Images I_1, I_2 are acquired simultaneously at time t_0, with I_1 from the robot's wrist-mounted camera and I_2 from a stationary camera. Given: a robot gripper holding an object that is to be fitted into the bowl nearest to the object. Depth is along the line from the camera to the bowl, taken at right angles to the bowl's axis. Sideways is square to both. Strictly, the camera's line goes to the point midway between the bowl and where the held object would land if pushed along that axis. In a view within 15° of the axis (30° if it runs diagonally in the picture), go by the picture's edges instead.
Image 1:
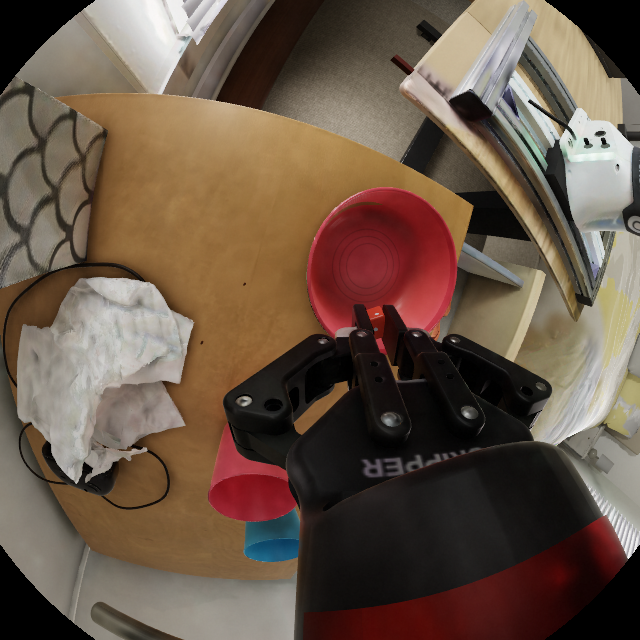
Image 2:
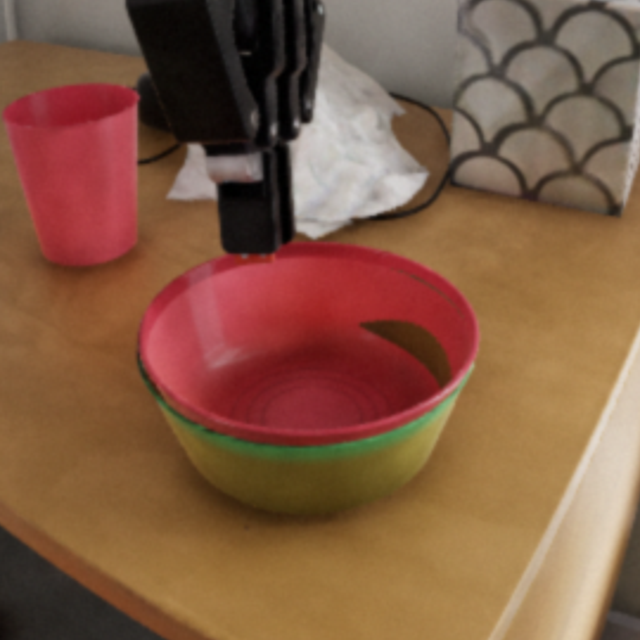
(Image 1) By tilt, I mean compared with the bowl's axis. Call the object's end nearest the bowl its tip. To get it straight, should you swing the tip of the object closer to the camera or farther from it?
closer
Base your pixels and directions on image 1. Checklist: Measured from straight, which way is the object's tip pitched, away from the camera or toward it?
The tip is pitched 9.7° away from the camera.
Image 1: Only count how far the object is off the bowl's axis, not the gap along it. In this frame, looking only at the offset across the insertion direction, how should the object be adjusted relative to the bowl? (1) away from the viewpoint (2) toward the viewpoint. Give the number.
1
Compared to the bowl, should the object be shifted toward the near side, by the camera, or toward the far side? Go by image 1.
Toward the far side, 5 mm.
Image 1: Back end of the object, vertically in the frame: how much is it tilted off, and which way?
12.3°, down
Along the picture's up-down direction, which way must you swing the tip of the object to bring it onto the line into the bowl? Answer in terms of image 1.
Downward
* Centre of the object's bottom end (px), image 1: (371, 318)
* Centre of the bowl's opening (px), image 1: (392, 275)
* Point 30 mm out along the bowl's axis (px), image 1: (416, 284)
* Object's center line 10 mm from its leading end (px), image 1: (374, 325)
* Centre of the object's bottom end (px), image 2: (254, 260)
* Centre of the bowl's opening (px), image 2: (308, 322)
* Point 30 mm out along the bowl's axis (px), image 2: (305, 248)
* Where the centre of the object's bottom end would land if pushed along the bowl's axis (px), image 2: (256, 285)
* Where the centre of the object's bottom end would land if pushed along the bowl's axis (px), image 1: (365, 313)
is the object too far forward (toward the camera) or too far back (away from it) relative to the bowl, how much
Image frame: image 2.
too far back, 27 mm
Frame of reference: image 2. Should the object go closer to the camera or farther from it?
Closer
